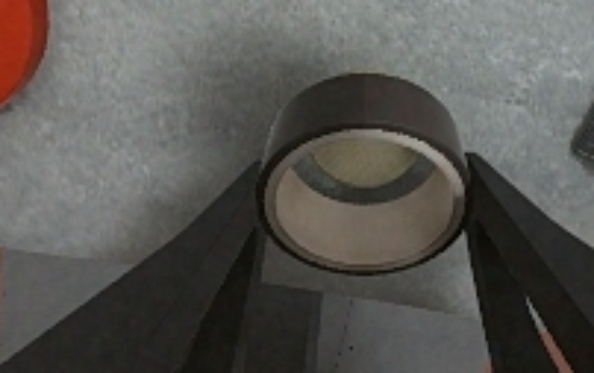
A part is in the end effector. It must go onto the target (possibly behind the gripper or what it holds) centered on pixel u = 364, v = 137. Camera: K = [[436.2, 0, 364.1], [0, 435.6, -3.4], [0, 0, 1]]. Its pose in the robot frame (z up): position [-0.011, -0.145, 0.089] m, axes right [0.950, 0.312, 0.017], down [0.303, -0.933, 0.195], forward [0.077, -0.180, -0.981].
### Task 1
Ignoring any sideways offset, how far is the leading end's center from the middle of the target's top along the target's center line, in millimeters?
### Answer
7.6 mm
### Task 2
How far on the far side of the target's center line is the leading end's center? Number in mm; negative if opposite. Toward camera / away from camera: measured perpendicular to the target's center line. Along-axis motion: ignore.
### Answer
-0.5
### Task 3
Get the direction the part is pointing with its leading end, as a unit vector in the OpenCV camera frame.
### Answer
[-0.01, -0.42, 0.91]
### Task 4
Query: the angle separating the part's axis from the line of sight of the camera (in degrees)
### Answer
45°
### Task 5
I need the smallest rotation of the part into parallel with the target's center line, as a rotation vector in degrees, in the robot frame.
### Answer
[-13, -4, 0]
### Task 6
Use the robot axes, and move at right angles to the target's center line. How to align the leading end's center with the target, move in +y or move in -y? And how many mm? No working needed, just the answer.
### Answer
-y, 0.4 mm
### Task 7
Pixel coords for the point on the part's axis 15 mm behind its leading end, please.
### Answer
(364, 199)
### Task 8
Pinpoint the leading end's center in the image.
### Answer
(364, 150)
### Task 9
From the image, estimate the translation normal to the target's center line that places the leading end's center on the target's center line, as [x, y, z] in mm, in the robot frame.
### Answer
[0.4, -0.4, 0.0]
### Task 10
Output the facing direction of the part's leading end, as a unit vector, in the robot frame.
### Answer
[-0.06, 0.23, -0.97]
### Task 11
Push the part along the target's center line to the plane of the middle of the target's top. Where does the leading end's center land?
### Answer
(363, 135)
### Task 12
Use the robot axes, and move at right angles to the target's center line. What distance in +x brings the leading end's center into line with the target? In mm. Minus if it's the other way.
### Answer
0.4
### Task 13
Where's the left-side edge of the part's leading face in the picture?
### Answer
(269, 152)
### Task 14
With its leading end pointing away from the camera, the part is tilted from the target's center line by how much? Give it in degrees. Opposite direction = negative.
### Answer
-14
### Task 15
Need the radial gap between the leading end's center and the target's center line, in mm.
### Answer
0.6 mm
